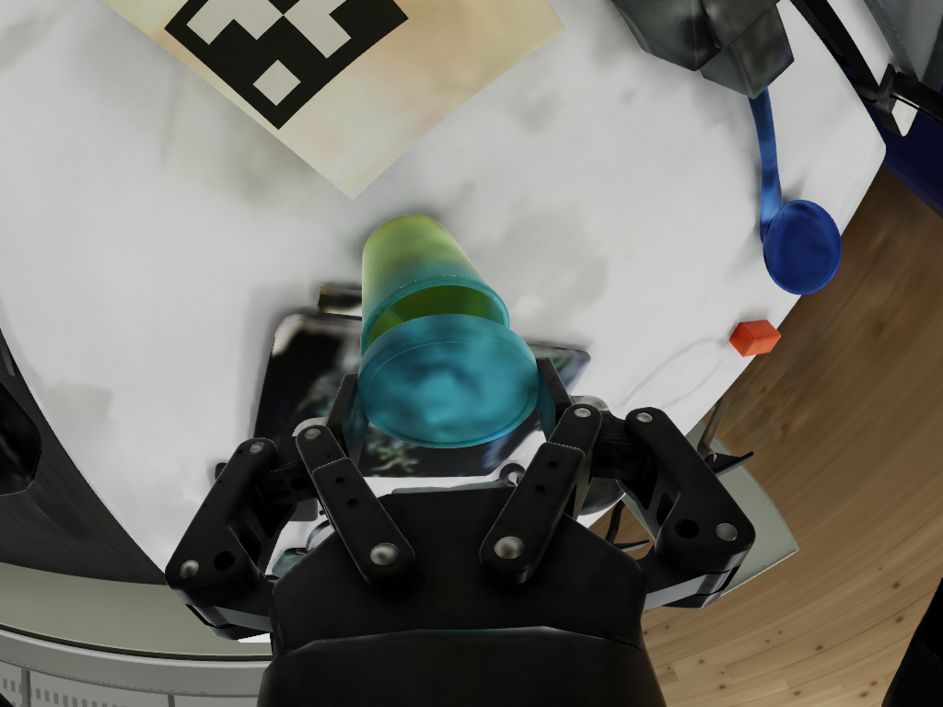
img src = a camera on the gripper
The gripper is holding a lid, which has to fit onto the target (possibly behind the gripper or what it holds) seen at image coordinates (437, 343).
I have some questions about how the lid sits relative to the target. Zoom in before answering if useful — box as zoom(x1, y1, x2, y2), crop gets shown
zoom(290, 210, 580, 500)
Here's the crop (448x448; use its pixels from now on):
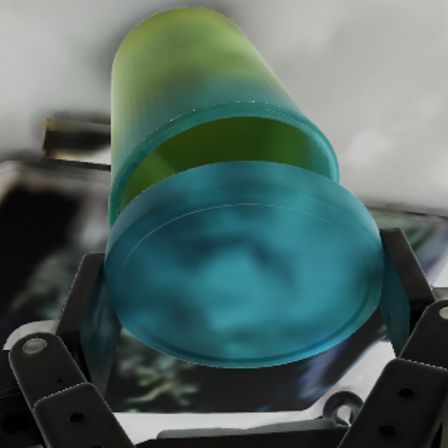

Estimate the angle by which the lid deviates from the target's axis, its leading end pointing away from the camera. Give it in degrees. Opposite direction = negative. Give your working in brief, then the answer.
Leading end at [244, 265]
10 mm back along its center line: [245, 295]
If it were straight, that would be at [254, 294]
The difference has a component of 1.1 px toward the camera
At about 2.36 px/mm, that's 1.1 / 2.36 = 0.5 mm
Its rear end leans asin(0.5 / 10) = 3° that way, so its leading end points away from the camera
Final answer: +3

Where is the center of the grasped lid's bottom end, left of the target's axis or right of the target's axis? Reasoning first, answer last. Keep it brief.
Leading end at [244, 265], target at [228, 206]
Gap along the axis ≈ 19.7 mm
Pushed straight on, it lands at [226, 213]
Its miss has a component of 3.5 px left
Scale that way ≈ 3.57 px/mm
Offset = 3.5 / 3.57 = 1.0 mm
Final answer: left

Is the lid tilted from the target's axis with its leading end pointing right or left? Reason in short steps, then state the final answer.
Leading end at [244, 265]
10 mm back along its center line: [245, 295]
If it were straight, that would be at [254, 294]
The difference has a component of 8.5 px left
At about 3.98 px/mm, that's 8.5 / 3.98 = 2.1 mm
Its rear end leans asin(2.1 / 10) = 12° that way, so its leading end points right
Final answer: right

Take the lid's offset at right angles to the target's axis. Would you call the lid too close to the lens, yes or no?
No

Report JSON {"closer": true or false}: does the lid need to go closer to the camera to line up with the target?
{"closer": true}

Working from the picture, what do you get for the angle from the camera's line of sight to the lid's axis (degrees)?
49°

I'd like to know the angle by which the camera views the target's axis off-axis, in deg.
46°
